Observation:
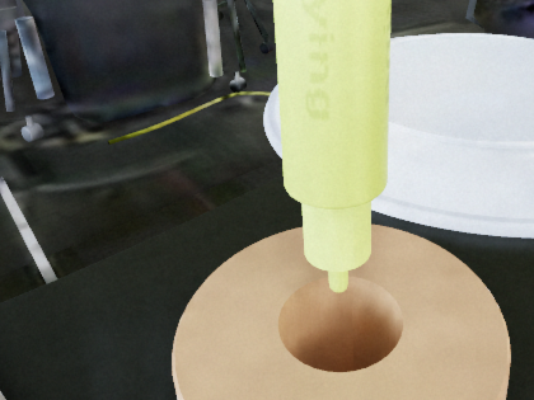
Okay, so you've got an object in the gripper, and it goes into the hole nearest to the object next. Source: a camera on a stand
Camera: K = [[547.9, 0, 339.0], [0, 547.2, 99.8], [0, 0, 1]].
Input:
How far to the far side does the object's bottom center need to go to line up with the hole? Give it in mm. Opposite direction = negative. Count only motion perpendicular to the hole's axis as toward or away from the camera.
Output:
-3.9
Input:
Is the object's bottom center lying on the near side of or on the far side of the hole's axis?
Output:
Far side
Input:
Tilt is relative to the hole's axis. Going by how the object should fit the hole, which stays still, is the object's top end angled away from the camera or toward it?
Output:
The top end is angled 2 degrees away from the camera.
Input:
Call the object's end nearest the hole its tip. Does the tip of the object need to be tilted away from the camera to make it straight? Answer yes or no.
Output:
yes
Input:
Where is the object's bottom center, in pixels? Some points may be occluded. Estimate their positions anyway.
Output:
[338, 290]
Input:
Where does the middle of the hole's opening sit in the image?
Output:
[340, 319]
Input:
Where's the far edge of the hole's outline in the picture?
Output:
[339, 275]
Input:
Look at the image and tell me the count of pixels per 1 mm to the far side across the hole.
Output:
5.4
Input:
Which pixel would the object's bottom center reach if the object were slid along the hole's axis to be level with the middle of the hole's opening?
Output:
[339, 298]
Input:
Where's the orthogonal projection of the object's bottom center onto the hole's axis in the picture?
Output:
[340, 310]
